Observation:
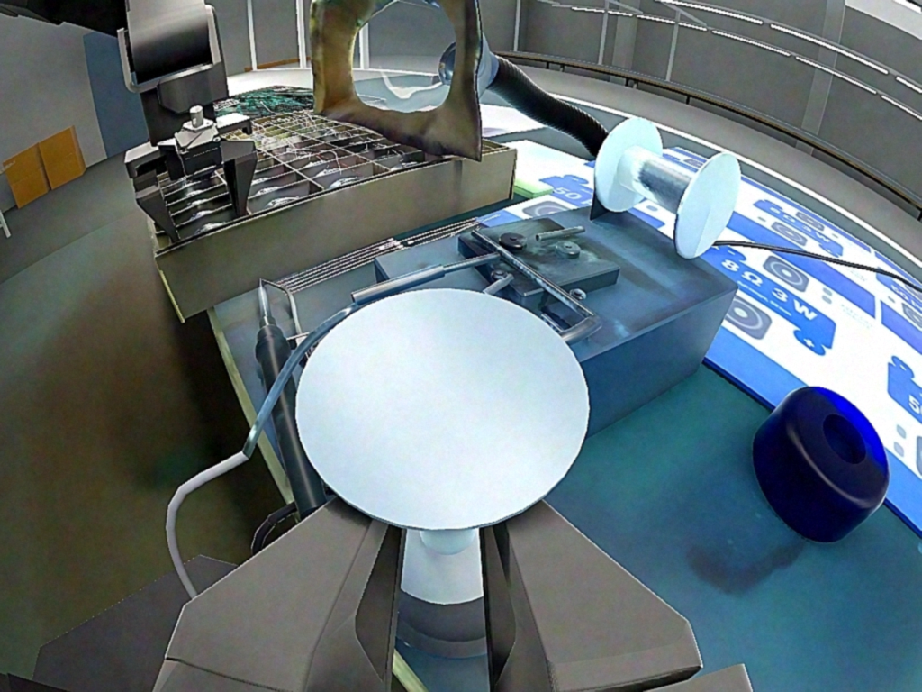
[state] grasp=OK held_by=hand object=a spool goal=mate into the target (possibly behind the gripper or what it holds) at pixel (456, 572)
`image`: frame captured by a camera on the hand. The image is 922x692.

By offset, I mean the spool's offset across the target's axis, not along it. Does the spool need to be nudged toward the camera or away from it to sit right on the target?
Toward it

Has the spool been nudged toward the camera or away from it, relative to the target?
Away from it

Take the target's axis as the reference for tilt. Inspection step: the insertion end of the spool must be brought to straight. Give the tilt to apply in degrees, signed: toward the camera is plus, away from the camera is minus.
5°

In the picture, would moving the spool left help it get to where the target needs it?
No

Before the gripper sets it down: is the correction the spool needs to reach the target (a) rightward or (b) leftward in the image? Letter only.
a
